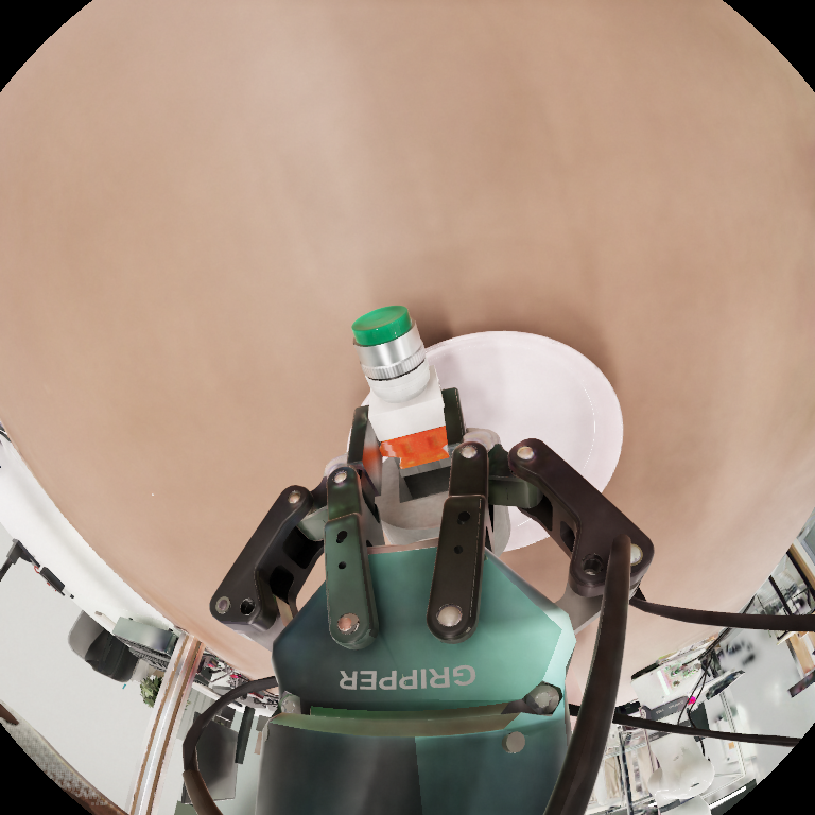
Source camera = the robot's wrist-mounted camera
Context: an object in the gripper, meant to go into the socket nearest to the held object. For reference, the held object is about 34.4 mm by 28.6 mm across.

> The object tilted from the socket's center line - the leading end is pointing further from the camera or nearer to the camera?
Further
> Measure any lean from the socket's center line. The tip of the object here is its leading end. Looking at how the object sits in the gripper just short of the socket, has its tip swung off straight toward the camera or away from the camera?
Its tip has swung 5.8° away from the camera.
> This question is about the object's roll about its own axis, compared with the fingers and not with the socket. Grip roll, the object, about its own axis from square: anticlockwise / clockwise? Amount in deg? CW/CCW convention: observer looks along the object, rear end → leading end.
Anticlockwise, 3.4°
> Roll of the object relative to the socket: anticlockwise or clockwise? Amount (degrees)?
Clockwise, 0.9°
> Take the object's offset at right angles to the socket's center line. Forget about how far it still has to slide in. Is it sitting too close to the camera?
No
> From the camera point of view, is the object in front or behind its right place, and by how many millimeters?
Behind, 4.8 mm
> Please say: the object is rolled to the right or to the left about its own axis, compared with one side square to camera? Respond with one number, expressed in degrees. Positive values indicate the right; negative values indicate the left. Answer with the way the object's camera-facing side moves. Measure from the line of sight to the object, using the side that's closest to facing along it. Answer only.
-7.6
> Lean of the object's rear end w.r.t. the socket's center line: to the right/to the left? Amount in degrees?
Right, 0.3°
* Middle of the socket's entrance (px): (431, 474)
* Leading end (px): (429, 464)
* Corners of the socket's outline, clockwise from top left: (398, 465), (460, 448), (470, 484), (399, 503)
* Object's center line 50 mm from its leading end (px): (402, 384)
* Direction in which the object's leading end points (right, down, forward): [0.27, 0.78, 0.56]
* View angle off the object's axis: 46.2°
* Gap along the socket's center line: 3.5 mm
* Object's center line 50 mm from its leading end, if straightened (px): (399, 379)
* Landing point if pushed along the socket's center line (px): (431, 468)
